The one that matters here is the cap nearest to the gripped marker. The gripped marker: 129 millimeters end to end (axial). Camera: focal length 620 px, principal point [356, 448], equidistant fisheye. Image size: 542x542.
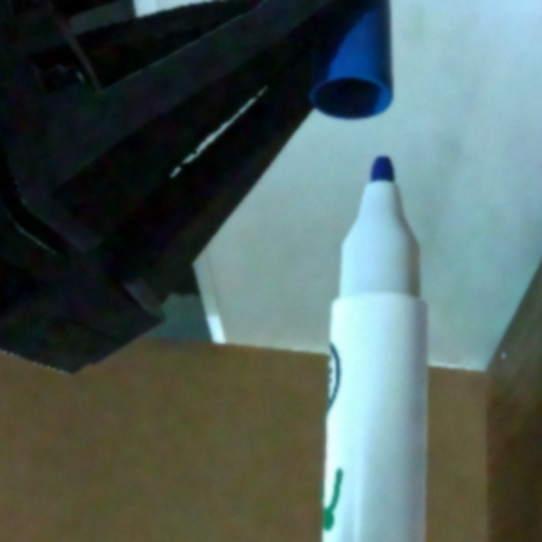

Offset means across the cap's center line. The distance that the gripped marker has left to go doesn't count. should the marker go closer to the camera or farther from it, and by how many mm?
farther from the camera, 2 mm

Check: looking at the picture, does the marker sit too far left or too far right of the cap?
Too far right
